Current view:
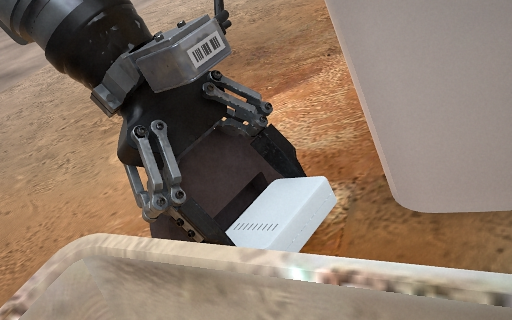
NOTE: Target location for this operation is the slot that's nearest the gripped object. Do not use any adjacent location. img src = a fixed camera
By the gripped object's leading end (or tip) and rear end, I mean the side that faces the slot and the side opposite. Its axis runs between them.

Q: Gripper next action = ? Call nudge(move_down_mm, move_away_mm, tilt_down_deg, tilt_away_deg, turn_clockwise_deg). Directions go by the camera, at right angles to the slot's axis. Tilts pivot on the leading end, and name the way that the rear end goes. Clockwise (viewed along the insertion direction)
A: nudge(-7.8, 10.4, -1, 0, 1)
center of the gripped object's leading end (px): (250, 222)
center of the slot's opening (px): (238, 212)
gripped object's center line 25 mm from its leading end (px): (276, 222)
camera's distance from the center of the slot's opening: 42.3 cm
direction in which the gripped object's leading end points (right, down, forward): [-0.71, 0.07, 0.70]
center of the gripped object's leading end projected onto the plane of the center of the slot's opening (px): (228, 222)
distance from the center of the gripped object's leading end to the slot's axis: 13.0 mm
